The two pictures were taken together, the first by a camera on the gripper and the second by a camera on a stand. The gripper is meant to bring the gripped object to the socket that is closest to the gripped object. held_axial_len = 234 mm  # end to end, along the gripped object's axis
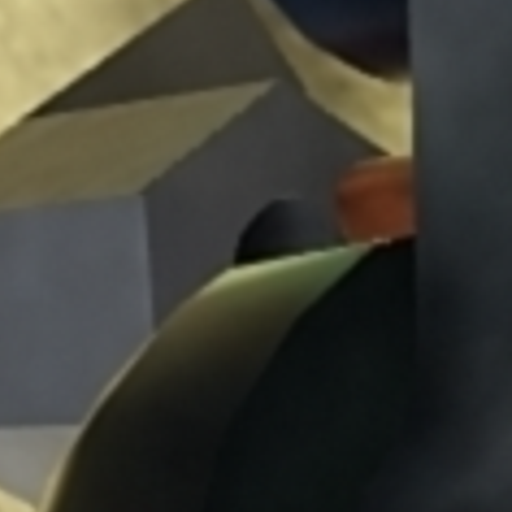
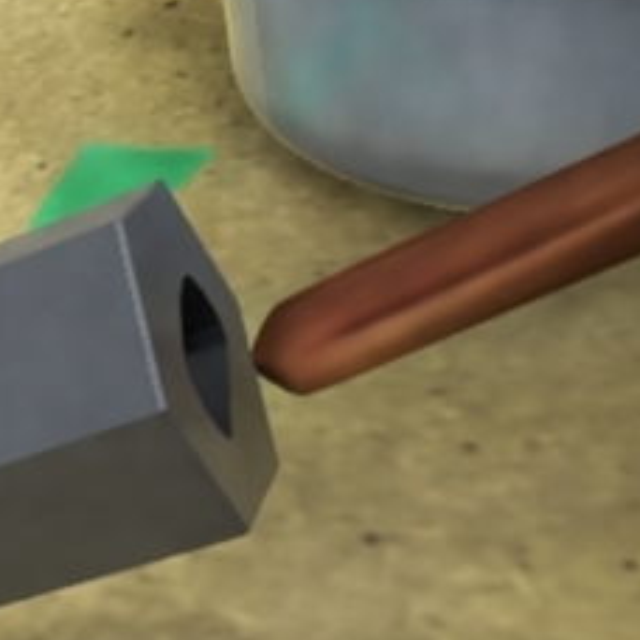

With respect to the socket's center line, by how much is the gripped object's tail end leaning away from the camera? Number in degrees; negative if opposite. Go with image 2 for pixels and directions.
-1
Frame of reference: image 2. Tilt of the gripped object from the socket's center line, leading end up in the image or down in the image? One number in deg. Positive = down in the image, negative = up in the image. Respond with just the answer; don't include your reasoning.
+5
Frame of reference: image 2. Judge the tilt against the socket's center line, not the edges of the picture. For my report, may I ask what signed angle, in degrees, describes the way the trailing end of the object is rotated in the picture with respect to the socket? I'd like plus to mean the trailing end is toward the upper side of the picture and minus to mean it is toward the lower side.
+5°
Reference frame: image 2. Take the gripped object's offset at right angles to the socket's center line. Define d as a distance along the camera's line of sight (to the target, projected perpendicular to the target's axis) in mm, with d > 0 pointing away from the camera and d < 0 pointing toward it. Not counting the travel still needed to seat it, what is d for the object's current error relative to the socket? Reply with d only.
6.4
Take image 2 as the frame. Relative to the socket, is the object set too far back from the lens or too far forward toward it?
Too far back from the lens, 6.4 mm.
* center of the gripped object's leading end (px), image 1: (354, 228)
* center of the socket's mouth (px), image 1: (302, 297)
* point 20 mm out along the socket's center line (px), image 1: (461, 286)
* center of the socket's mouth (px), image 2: (205, 350)
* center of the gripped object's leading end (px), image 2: (255, 364)
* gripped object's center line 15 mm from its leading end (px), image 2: (396, 300)
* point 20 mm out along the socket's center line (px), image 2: (406, 280)
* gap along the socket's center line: 2.6 mm
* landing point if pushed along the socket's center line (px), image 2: (231, 372)
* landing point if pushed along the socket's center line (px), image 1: (334, 230)
